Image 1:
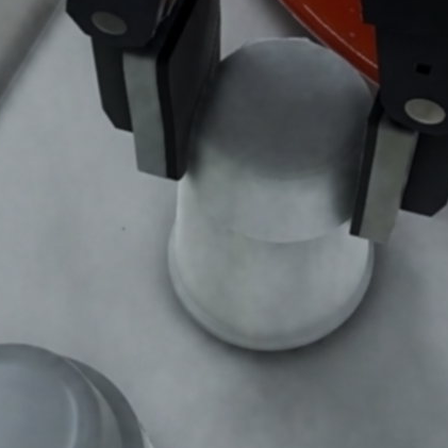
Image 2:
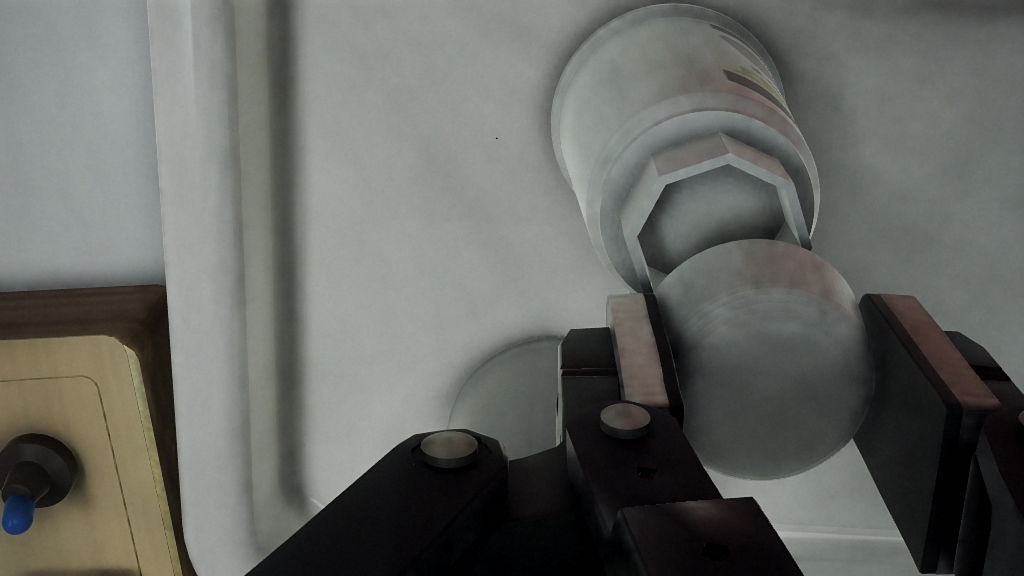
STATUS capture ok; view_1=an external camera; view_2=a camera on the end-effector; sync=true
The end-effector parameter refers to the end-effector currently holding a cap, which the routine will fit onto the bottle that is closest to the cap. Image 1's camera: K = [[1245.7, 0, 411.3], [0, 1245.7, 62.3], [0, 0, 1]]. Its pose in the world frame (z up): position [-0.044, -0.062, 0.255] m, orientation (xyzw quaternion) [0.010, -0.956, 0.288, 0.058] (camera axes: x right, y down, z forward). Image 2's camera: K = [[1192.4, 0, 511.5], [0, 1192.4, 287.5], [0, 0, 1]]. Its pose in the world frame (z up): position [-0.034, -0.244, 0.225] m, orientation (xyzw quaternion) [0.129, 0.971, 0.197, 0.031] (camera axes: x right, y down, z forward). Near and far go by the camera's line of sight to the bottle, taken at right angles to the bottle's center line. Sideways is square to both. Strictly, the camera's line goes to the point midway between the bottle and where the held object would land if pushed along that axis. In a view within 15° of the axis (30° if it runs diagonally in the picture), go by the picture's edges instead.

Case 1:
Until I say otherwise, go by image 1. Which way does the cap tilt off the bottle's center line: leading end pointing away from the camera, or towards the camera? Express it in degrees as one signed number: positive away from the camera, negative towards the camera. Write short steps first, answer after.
Leading end at (282, 154)
10 mm back along its center line: (284, 123)
If it were straight, that would be at (284, 124)
The difference has a component of 0.4 px away from the camera
At about 5.37 px/mm, that's 0.4 / 5.37 = 0.1 mm
Its back end leans asin(0.1 / 10) = 1° that way, so its leading end points towards the camera
=> -1
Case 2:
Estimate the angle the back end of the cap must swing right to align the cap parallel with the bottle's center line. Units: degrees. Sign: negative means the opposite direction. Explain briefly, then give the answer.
Leading end at (282, 154)
10 mm back along its center line: (284, 123)
If it were straight, that would be at (284, 124)
The difference has a component of 0.0 px right
At about 6.26 px/mm, that's 0.0 / 6.26 = 0.0 mm
Its back end leans asin(0.0 / 10) = 0° that way
=> 0
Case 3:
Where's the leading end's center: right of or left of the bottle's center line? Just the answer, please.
right
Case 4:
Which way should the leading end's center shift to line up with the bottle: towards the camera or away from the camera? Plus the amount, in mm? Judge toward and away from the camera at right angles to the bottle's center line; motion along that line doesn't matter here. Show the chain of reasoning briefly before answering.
Image 1: leading end at (282, 154), bottle at (280, 95)
Image 2: leading end at (749, 345), bottle at (718, 243)
Let g be the gap along the axis, d the offset away from image 1's camera, and s the offset to the right in image 1
s ≈ 1.0 mm
In image 1 it looks -9.9 mm out along the axis: 0.53 g + 0.85 d = -9.9
In image 2 it looks 15.0 mm out along the axis: 0.39 g - 0.91 d + 0.16 s = 15.0
Solving: g = 4.4 mm, d = -14.4 mm
=> 14.4 mm away
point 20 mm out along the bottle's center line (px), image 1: (284, 30)
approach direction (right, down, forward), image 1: [-0.12, 0.55, 0.83]
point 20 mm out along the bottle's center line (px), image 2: (742, 300)
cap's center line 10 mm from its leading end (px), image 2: (761, 376)
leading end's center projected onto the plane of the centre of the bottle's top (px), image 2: (743, 331)
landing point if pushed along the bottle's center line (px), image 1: (282, 167)
